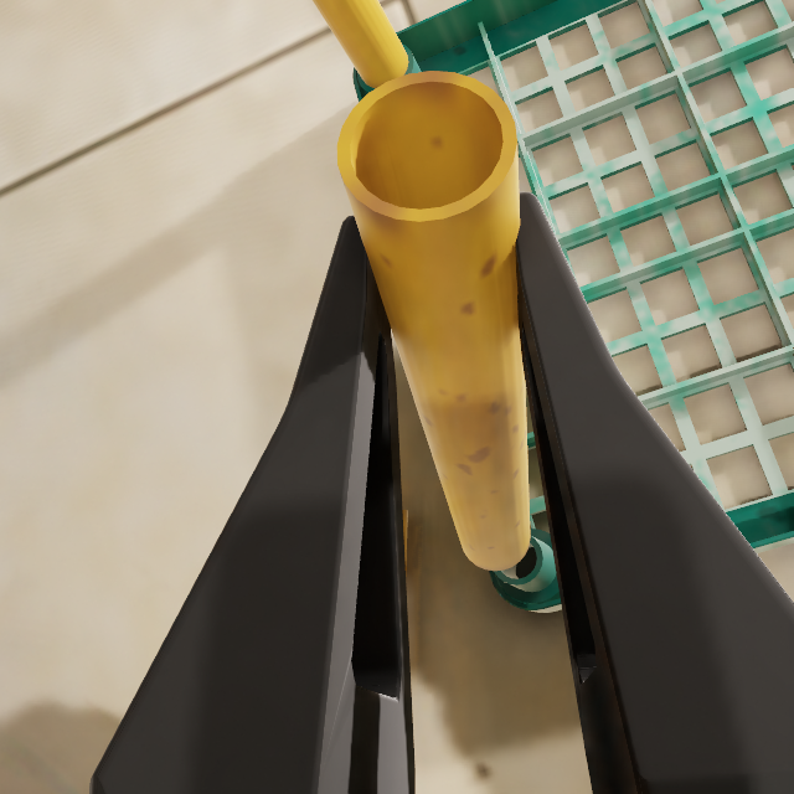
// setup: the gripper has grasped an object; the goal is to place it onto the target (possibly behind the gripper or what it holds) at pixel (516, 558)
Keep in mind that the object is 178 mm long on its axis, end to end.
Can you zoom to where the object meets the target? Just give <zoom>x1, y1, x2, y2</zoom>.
<zoom>370, 470, 580, 680</zoom>
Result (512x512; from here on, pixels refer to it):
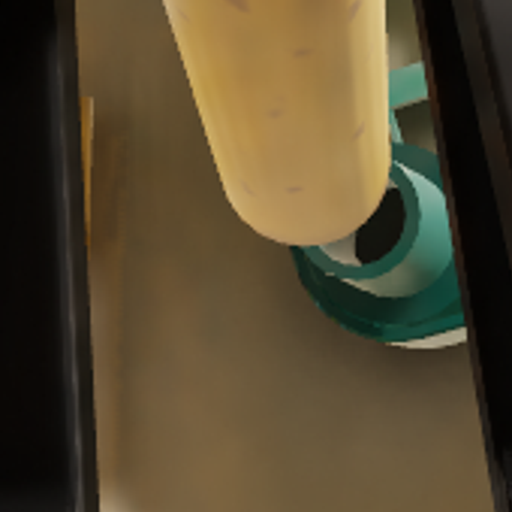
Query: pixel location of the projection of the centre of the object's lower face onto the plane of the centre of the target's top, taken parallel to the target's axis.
x=333, y=177
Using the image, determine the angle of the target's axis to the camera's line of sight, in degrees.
13°
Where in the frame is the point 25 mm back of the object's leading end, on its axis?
x=294, y=104
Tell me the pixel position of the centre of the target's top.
x=356, y=214
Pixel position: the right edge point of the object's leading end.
x=390, y=161
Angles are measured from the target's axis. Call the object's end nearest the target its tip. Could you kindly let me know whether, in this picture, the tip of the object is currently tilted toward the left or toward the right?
The tip is tilted toward the left.
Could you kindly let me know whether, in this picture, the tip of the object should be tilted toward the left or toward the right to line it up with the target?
The tip should be tilted toward the right.
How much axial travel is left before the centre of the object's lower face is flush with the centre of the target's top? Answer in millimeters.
Hard to tell from nearly end-on: probably 4 to 33 mm. A look from the side would settle it.
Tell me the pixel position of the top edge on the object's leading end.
x=302, y=78
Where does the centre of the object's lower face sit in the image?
x=304, y=161
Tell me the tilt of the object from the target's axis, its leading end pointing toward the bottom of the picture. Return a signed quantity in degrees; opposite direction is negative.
6
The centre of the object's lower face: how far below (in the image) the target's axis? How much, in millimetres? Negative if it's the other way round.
-4.6
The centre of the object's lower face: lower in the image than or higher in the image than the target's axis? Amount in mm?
Higher, 4.6 mm
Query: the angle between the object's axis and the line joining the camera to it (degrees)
14°
